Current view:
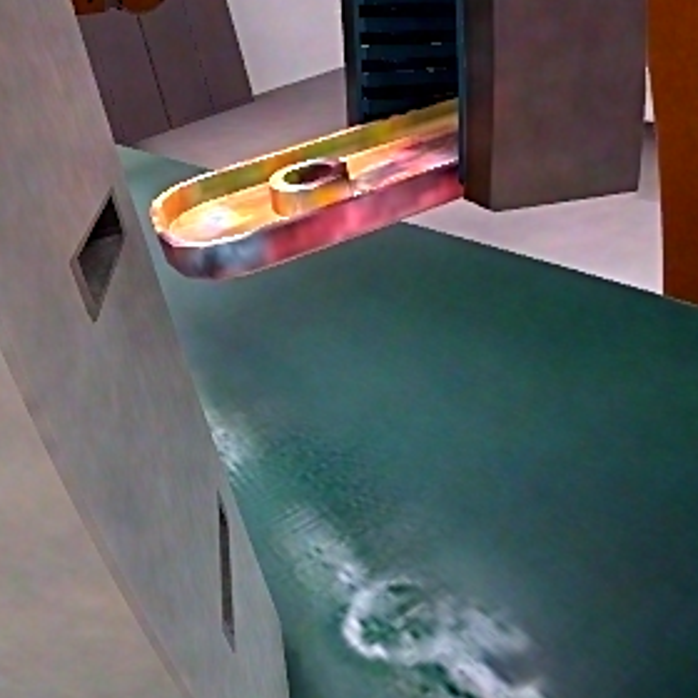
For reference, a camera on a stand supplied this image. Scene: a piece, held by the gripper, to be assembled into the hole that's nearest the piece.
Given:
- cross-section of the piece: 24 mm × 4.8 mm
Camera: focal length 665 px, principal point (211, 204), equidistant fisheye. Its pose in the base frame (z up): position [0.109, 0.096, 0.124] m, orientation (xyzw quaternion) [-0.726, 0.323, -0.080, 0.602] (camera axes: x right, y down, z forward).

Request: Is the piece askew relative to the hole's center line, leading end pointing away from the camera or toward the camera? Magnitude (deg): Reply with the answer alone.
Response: 10° toward
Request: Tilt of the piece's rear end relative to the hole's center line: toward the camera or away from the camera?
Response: away
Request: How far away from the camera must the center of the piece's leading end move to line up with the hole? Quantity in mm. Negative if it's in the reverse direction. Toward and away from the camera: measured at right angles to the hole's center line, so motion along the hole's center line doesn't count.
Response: -5.6
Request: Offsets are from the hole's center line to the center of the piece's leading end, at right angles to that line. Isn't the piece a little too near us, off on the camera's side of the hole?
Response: No
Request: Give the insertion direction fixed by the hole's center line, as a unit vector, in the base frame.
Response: [-0.82, 0.57, 0.00]
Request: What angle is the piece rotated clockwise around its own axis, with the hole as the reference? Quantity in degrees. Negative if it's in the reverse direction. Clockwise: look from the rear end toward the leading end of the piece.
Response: -6
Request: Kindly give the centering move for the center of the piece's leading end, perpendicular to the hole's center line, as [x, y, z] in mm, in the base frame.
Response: [-2.9, -4.1, 3.0]
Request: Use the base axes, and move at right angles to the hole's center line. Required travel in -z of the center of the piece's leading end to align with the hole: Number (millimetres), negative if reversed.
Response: -3.0
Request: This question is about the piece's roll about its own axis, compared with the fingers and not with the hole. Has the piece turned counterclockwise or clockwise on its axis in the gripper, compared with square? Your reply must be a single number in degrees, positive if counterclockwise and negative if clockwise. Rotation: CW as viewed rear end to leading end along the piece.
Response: +5
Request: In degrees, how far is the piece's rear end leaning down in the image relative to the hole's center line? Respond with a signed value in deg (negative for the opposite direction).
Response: -3
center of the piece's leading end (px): (159, 241)
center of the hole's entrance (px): (104, 244)
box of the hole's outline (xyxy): [77, 194, 123, 310]
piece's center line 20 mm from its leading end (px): (311, 191)
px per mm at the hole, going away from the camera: 2.0
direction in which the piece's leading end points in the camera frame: [-0.94, 0.31, -0.11]
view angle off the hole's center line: 77°
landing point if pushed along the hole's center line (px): (117, 252)
